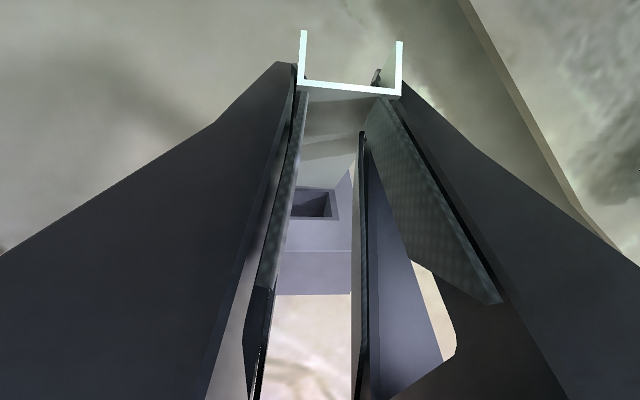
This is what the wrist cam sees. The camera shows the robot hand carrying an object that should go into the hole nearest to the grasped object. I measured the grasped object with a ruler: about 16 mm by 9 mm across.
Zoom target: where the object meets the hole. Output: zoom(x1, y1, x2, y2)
zoom(130, 0, 450, 320)
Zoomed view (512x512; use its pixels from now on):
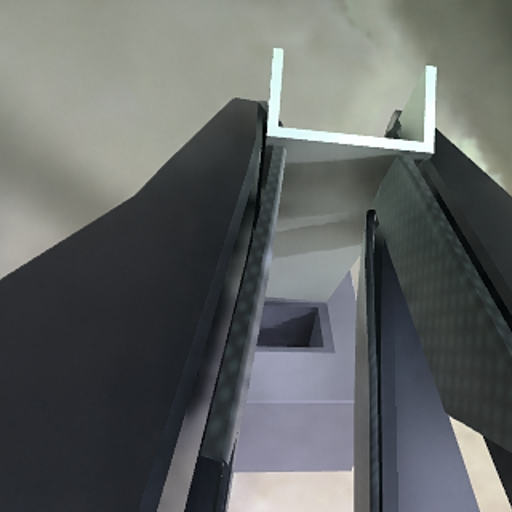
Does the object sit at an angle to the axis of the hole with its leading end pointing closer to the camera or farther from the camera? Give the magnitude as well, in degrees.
33 deg farther
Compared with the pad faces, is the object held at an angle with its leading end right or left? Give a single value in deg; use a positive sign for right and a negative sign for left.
0
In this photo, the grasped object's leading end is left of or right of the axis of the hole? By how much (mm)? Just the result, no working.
0.8 mm right
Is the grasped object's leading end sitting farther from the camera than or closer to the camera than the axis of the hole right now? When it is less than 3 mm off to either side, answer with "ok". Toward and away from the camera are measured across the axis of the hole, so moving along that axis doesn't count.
Farther
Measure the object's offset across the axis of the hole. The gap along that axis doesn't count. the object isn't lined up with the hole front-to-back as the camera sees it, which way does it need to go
forward, toward the camera
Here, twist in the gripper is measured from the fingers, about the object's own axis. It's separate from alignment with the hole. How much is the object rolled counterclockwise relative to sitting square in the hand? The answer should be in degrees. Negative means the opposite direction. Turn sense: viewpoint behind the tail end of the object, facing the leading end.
+2
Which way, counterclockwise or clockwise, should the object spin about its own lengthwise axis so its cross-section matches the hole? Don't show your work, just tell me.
Counterclockwise
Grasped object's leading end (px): (290, 277)
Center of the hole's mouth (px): (278, 325)
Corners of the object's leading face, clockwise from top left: (254, 254), (328, 260), (326, 301), (250, 295)
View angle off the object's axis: 14 deg
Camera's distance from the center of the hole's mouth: 13.5 cm
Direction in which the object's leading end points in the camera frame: [-0.10, 0.16, 0.98]
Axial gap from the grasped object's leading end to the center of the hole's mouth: 7.8 mm
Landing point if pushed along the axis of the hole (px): (285, 303)
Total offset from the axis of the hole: 7.1 mm
